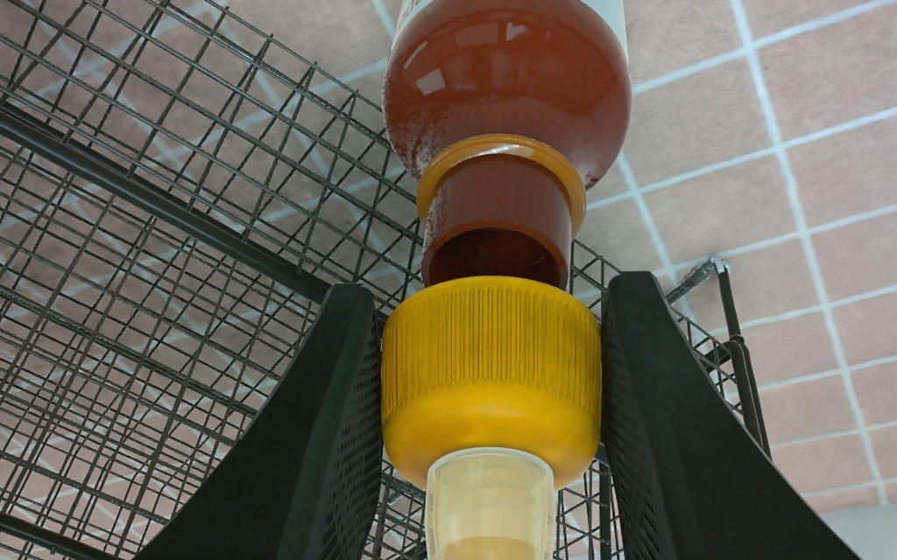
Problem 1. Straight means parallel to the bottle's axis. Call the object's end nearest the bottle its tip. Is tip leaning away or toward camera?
toward
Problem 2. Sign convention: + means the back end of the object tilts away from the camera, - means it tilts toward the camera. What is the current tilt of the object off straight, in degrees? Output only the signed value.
+9
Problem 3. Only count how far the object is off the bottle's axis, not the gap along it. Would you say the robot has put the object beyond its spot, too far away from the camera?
No
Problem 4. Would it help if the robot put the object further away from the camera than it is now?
Yes
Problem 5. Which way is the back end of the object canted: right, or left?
It's canted right.
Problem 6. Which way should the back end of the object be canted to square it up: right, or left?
It should be canted left.
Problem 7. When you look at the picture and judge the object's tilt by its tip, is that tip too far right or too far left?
The tip is too far left.
